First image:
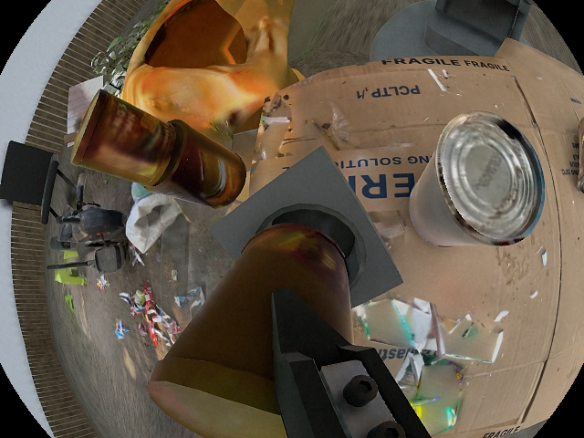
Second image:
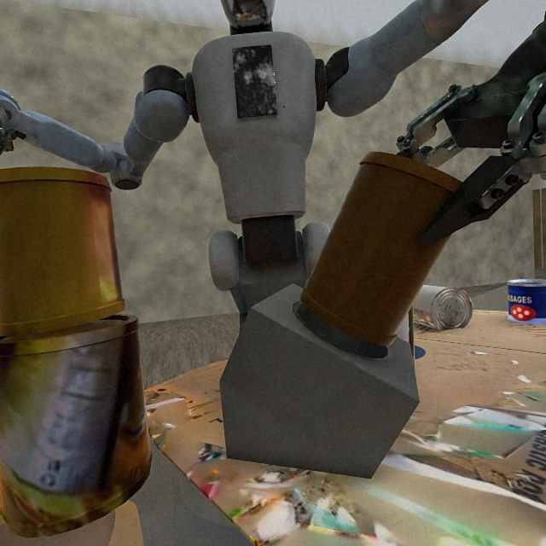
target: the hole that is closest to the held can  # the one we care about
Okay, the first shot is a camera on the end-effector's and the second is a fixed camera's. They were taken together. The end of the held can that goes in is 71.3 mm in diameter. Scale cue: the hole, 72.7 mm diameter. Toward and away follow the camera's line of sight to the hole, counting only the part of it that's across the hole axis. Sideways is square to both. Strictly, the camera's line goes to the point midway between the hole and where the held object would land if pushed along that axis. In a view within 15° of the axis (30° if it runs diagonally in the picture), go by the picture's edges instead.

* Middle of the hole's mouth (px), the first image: [308, 259]
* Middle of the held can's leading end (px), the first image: [293, 271]
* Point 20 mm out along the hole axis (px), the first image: [305, 275]
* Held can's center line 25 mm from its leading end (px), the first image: [287, 295]
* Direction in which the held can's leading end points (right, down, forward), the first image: [0.15, -0.32, 0.94]
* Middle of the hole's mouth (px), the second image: [341, 327]
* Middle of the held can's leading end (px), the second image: [344, 317]
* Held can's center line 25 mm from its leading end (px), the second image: [360, 287]
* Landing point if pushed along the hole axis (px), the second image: [338, 330]
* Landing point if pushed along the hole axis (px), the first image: [296, 263]
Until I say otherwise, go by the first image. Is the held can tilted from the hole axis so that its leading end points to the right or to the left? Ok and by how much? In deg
1° left
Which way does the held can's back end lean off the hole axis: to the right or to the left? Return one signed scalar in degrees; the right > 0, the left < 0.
1
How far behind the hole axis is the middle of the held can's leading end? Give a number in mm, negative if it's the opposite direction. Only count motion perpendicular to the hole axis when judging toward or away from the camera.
6
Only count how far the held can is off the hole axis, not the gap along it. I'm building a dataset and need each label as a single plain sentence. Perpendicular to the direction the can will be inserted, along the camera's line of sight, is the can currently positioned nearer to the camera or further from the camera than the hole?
It is positioned further from the camera.
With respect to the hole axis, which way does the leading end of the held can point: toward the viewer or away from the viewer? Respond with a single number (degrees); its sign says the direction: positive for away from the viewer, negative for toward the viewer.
1
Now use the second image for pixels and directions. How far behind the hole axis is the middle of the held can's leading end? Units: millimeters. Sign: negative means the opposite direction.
-9
